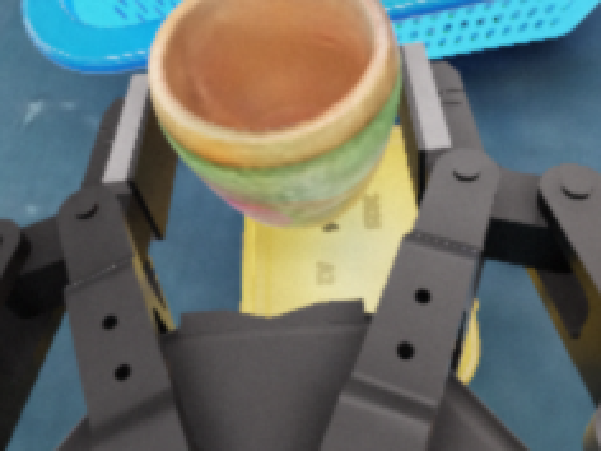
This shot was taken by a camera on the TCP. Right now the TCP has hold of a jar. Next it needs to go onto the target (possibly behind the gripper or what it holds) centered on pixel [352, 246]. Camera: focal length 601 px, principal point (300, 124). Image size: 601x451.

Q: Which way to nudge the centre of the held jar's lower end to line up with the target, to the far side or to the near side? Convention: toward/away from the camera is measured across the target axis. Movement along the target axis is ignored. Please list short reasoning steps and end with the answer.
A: Bottom at (300, 163), target at (352, 246)
Gap along the axis ≈ 29.8 mm
Pushed straight on, it lands at (312, 197)
Its miss has a component of 58.4 px to the far side
Scale that way ≈ 2.89 px/mm
Offset = 58.4 / 2.89 = 20.2 mm
Answer: near side
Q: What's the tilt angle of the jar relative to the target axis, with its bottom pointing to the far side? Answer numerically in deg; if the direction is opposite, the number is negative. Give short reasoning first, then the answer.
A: Bottom at (300, 163)
50 mm back along its center line: (269, 48)
If it were straight, that would be at (268, 74)
The difference has a component of 25.7 px to the far side
At about 3.65 px/mm, that's 25.7 / 3.65 = 7.0 mm
Its upper end leans asin(7.0 / 50) = 8° that way, so its bottom points to the near side
Answer: -8
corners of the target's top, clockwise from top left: (255, 137), (441, 124), (475, 385), (247, 389)
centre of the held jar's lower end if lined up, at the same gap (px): (345, 217)
